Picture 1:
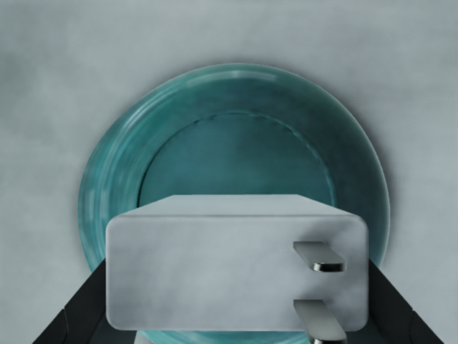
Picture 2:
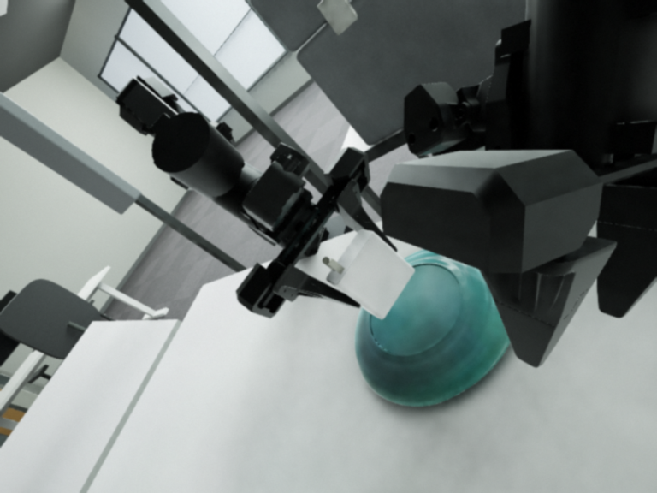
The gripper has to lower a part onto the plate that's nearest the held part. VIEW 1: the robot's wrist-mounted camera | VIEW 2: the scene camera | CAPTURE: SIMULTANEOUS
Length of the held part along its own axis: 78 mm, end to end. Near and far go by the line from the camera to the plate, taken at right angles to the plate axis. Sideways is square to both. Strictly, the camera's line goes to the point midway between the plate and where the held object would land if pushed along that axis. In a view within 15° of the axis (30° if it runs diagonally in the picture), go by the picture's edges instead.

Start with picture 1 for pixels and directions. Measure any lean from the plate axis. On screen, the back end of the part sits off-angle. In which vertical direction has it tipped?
Down

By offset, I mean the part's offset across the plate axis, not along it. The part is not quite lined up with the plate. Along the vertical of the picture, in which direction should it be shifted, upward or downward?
Upward
